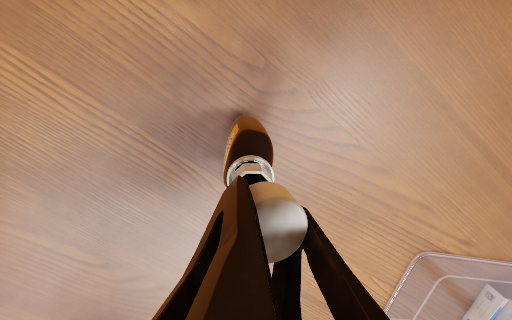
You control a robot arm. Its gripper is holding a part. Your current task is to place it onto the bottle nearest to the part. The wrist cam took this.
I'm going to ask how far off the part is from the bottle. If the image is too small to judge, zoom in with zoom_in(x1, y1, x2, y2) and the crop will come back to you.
zoom_in(160, 110, 320, 270)
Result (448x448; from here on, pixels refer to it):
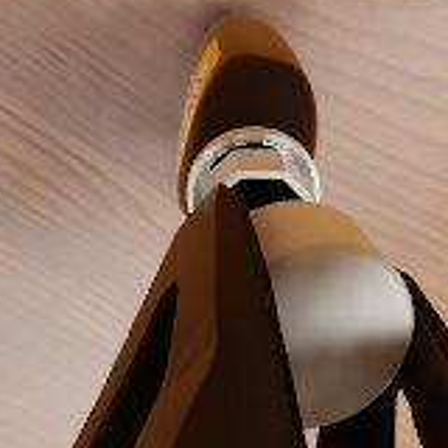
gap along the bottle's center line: 29.2 mm
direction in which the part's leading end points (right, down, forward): [-0.24, -0.26, 0.93]
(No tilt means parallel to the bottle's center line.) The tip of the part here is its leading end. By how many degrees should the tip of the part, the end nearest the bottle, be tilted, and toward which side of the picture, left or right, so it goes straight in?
9° to the right
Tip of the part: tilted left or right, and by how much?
Left by 9°
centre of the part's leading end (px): (287, 287)
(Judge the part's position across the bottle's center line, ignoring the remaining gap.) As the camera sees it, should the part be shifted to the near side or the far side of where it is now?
the far side
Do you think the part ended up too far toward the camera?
Yes
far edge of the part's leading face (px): (304, 364)
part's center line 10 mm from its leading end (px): (306, 321)
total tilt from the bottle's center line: 9°
